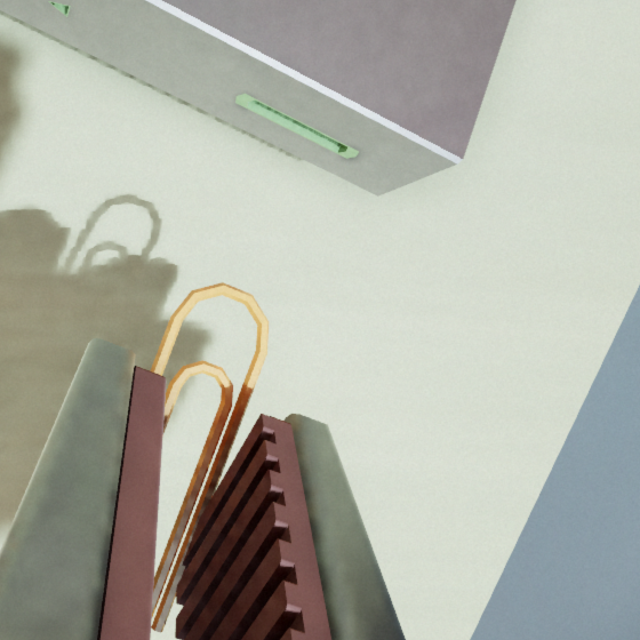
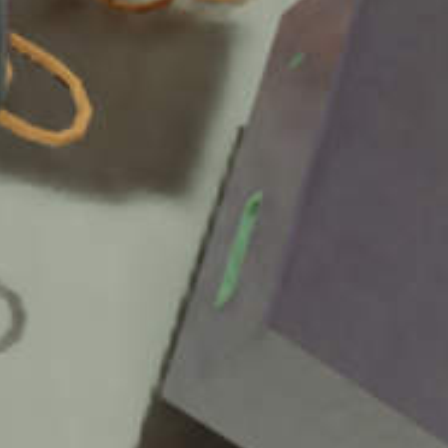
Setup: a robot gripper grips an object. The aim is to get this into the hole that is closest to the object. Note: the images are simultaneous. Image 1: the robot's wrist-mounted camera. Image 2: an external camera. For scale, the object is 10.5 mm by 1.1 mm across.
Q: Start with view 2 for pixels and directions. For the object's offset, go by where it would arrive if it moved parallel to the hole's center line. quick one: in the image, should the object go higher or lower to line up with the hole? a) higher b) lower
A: b
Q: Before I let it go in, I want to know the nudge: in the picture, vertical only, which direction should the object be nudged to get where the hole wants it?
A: Down
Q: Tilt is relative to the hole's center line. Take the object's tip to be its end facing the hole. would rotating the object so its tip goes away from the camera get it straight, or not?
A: yes
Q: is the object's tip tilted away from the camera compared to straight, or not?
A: no
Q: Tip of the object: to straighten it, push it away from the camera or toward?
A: Away
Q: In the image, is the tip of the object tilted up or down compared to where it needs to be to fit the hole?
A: up
